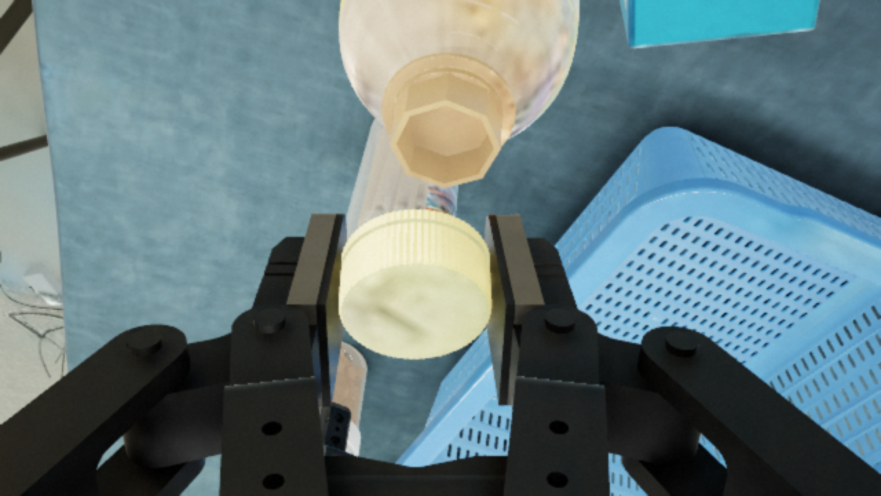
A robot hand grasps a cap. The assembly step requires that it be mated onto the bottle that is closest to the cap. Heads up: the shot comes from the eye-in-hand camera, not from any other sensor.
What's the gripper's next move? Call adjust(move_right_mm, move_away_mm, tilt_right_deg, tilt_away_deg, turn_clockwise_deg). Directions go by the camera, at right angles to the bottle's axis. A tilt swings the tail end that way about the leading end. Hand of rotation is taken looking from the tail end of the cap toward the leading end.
adjust(3.9, -6.4, -5, 1, 0)
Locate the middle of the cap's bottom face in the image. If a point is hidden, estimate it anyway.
(415, 263)
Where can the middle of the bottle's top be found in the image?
(445, 146)
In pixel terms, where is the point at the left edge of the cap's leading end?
(341, 260)
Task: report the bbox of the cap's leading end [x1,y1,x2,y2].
[341, 208, 489, 311]
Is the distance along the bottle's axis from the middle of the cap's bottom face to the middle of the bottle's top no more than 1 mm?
no
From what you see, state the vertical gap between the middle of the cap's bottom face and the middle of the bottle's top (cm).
3.08
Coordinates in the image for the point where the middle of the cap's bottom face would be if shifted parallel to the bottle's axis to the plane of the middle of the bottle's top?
(426, 166)
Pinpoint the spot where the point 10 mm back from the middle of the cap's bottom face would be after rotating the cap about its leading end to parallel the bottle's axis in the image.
(411, 300)
